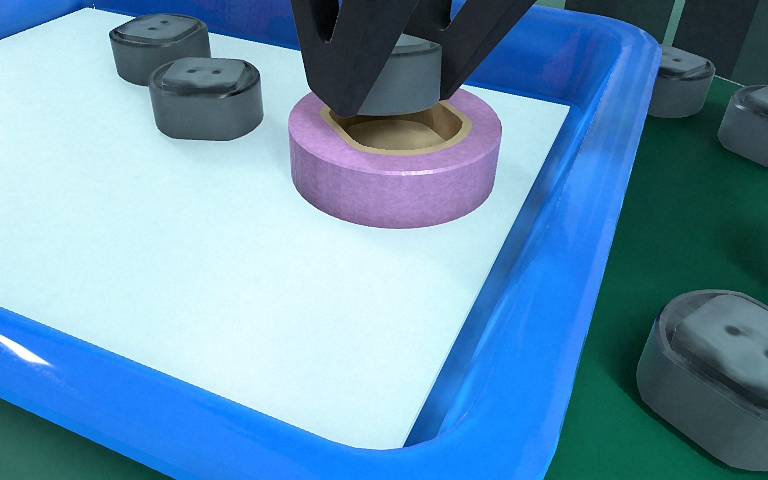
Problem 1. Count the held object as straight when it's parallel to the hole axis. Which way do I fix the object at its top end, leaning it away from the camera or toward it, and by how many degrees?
Toward the camera, 11°
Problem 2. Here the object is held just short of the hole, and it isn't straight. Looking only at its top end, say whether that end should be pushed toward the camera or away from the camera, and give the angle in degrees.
Toward the camera, 11°
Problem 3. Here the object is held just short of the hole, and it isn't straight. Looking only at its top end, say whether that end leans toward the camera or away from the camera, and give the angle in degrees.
Away from the camera, 11°
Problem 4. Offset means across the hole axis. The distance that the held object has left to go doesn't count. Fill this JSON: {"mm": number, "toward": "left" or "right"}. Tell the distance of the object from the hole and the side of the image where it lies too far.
{"mm": 4.3, "toward": "left"}
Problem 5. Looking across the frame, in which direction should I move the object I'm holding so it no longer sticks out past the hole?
To the right.
